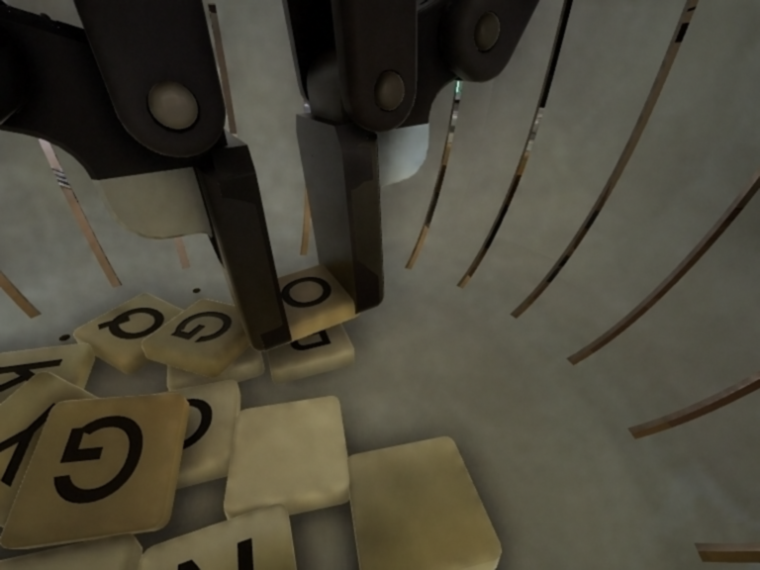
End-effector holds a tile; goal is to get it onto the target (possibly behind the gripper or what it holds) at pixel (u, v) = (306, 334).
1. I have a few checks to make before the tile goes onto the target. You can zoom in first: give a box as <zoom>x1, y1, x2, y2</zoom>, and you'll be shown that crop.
<zoom>240, 250, 410, 420</zoom>
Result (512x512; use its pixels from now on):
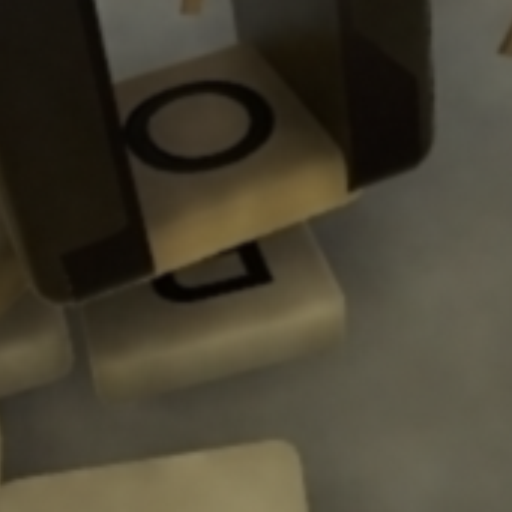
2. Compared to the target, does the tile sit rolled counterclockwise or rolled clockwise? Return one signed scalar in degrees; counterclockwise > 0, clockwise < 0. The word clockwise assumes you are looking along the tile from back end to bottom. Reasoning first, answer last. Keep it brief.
Across its bottom, its midline runs from [83, 215] to [316, 133]
Matched to the target, that would run from [79, 204] to [322, 142]
So it's rolled about 8° counterclockwise
Answer: 8
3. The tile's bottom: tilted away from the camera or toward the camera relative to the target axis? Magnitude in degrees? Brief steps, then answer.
Bottom at [204, 172]
10 mm back along its center line: [184, 62]
If it were straight, that would be at [193, 57]
The difference has a component of 4.1 px toward the camera
At about 6.64 px/mm, that's 4.1 / 6.64 = 0.6 mm
Its back end leans asin(0.6 / 10) = 3° that way, so its bottom points away from the camera
Answer: 3° away
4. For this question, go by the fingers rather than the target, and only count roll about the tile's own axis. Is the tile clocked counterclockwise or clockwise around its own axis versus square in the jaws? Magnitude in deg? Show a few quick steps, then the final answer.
Across its bottom, its midline runs from [83, 215] to [316, 133]
Square in the fingers, that would run from [82, 214] to [316, 133]
So it's rolled about 1° counterclockwise
Answer: 1° counterclockwise
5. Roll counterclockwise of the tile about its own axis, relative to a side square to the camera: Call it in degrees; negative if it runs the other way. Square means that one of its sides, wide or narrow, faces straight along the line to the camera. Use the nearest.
14
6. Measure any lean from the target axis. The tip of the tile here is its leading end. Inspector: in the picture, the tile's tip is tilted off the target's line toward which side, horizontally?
Right
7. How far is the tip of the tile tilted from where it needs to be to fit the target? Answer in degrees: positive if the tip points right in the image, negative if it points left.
+4°
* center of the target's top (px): [198, 254]
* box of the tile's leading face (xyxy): [50, 77, 371, 294]
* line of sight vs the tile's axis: 52°
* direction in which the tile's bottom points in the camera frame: [0.03, 0.82, 0.58]
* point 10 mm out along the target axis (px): [186, 147]
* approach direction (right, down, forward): [-0.02, 0.86, 0.52]
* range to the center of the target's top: 8.7 cm
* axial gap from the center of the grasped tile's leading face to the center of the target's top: 6.9 mm
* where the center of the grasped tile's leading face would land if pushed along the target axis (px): [212, 243]
